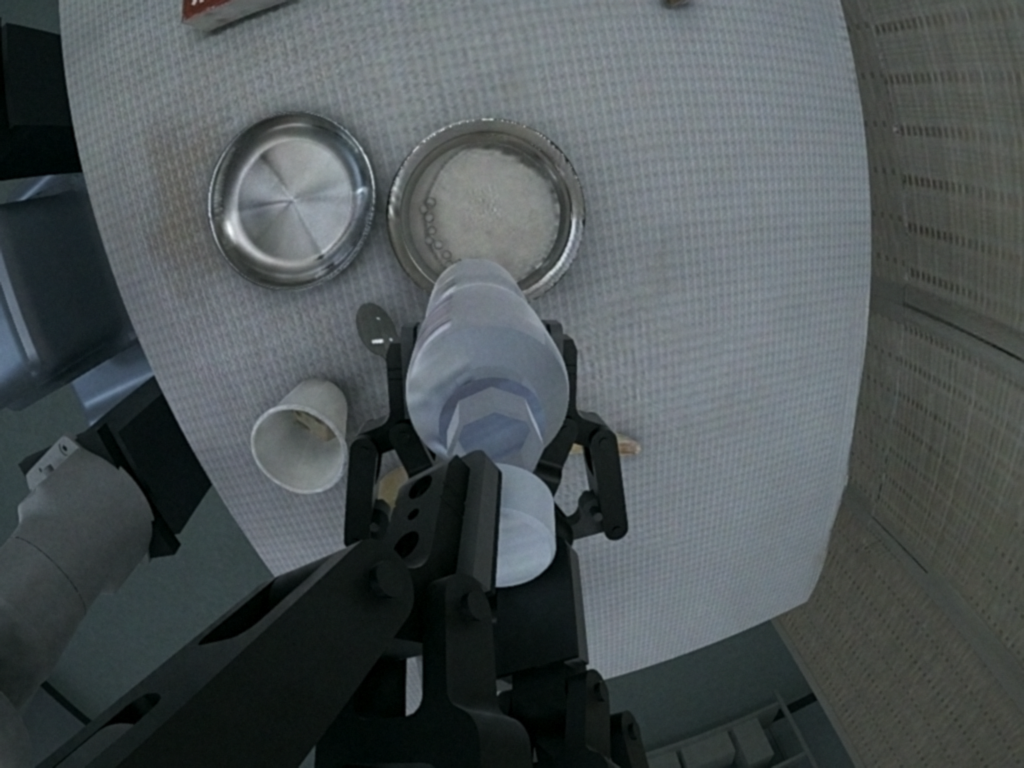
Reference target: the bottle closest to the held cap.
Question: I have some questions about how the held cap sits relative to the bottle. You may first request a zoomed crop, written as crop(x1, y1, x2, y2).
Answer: crop(400, 340, 650, 590)
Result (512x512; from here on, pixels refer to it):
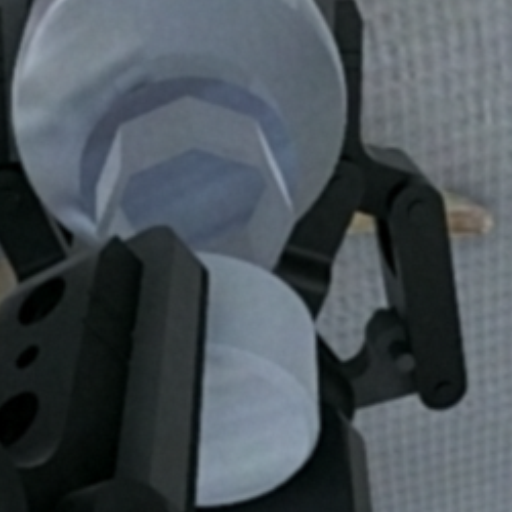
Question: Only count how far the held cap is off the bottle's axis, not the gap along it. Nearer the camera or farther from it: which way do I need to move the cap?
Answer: Nearer the camera.
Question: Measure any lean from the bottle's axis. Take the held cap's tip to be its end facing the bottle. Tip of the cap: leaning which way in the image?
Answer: Right
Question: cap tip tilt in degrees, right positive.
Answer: 8
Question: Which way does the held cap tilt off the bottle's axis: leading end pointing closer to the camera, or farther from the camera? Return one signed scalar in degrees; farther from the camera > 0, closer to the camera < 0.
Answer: -7
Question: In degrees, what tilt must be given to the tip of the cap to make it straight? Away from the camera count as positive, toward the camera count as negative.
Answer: +7°
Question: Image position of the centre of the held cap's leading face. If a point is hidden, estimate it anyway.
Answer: (196,340)
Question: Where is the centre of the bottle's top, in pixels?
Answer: (196,228)
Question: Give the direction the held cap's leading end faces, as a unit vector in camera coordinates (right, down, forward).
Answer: [0.03, -0.52, 0.86]
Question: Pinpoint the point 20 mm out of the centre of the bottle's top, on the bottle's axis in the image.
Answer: (210,321)
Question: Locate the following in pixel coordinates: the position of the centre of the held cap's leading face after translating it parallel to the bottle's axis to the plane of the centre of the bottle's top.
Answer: (193,315)
